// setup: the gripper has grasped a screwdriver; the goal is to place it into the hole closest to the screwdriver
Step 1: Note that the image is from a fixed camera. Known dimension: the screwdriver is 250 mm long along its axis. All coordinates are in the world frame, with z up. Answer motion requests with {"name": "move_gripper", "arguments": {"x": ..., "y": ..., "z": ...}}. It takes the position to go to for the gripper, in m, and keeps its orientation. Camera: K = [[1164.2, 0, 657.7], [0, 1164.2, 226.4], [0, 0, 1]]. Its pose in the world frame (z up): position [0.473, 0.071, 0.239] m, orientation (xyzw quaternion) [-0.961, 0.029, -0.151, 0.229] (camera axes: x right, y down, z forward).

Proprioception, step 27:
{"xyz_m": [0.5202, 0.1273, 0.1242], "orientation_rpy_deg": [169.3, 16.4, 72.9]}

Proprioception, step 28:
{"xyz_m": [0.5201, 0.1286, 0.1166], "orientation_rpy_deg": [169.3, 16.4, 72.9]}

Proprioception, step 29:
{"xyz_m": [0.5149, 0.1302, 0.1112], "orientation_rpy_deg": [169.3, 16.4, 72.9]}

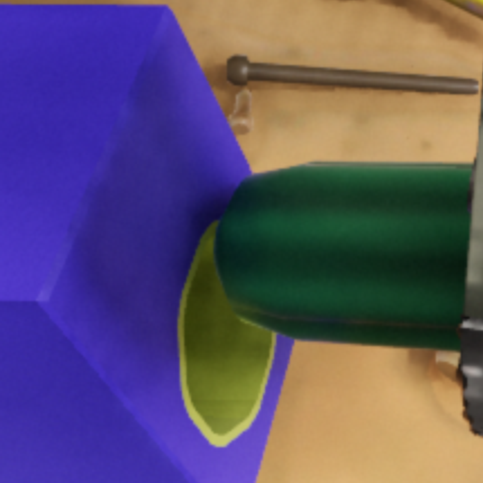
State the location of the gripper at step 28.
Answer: [0.5201, 0.1286, 0.1166]
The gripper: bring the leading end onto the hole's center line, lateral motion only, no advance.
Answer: {"name": "move_gripper", "arguments": {"x": 0.5164, "y": 0.1225, "z": 0.1026}}
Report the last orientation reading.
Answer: [169.3, 16.4, 72.9]
